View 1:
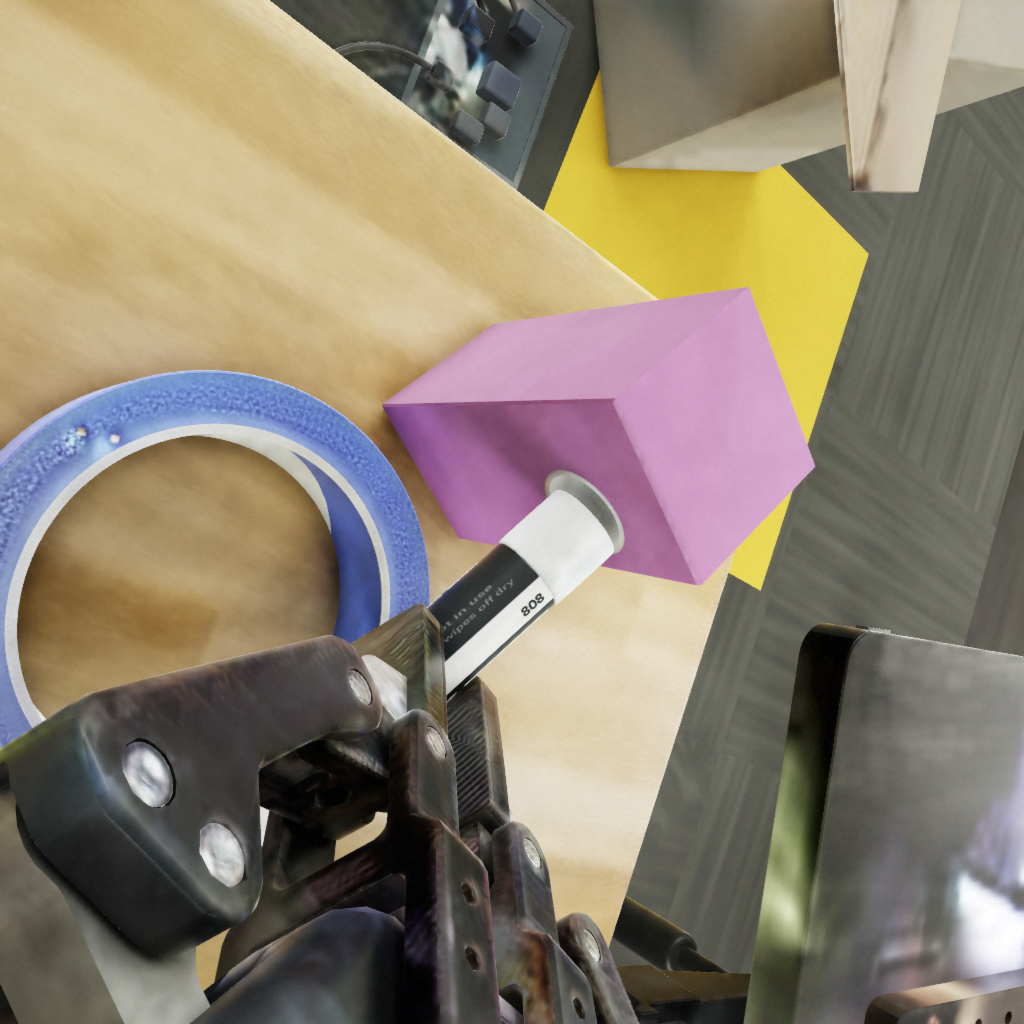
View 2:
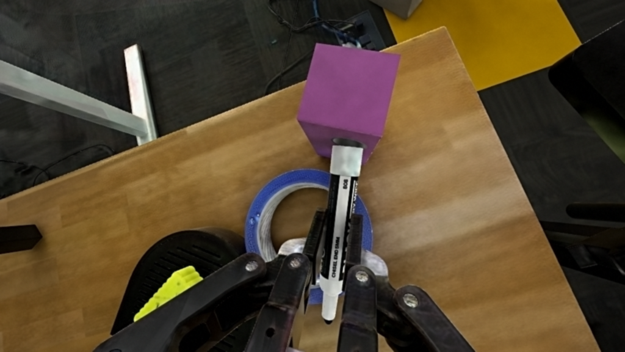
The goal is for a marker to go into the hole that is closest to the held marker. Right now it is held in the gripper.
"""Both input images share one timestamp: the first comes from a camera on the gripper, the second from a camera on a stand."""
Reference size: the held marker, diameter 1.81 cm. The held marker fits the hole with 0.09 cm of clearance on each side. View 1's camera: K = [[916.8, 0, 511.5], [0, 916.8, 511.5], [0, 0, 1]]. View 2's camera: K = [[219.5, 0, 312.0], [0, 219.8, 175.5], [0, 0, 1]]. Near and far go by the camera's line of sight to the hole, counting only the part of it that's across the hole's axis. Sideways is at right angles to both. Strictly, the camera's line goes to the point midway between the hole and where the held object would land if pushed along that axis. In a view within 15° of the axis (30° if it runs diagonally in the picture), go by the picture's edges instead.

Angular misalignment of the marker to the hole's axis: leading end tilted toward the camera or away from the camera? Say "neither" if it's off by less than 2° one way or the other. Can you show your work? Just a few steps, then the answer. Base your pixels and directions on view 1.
If it were straight, the marker would be seen about 61° from end-on
It's seen about 75° from end-on
Its rear end leans 75 - 61 = 14° away from the camera, so its leading end points toward the camera
Answer: Toward

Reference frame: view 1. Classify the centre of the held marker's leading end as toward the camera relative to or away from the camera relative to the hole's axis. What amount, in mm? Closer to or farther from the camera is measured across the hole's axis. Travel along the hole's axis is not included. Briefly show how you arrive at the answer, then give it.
View 1: leading end at [584, 521], hole at [583, 513]
View 2: leading end at [347, 146], hole at [348, 143]
Let g be the gap along the axis, d the offset away from view 1's camera, and s the offset downward in view 1
s ≈ 1.5 mm
In view 1 it looks 1.0 mm out along the axis: 0.88 g + 0.48 d = 1.0
In view 2 it looks -0.3 mm across the axis (right is positive): 0.53 d + 0.85 s = -0.3
Solving: g = 2.8 mm, d = -3.0 mm
Answer: 3.0 mm toward
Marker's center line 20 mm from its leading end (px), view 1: [516, 583]
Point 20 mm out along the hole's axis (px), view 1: [521, 569]
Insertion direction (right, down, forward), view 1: [0.69, -0.59, 0.43]
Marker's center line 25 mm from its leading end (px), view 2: [343, 187]
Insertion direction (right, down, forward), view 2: [0.24, -0.97, 0.07]
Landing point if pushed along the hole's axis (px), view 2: [348, 142]
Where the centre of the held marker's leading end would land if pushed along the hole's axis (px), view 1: [593, 513]
